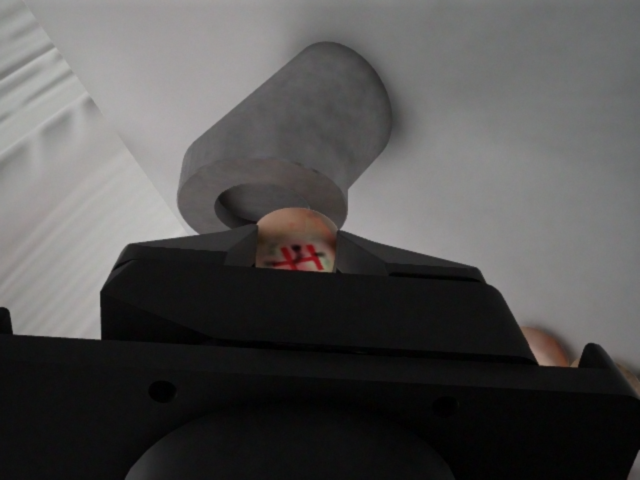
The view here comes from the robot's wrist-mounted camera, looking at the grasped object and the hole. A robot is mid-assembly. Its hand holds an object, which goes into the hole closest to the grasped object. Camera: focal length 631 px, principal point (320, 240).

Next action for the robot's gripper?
Tilt the object's tail end 7 degrees away from the camera, pivoting on its leading end. Shift the object 11.0 mm left and 6.2 mm away from the camera. Then push it straight in.
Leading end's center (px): (296, 233)
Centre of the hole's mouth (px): (262, 211)
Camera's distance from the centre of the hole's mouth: 20.4 cm
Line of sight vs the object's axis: 50 degrees
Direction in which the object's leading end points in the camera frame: [0.01, -0.77, 0.63]
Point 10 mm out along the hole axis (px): (260, 238)
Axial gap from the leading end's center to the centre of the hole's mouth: 11.5 mm
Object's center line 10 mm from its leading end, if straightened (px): (295, 262)
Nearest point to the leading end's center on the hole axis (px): (260, 242)
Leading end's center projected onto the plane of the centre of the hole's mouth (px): (298, 203)
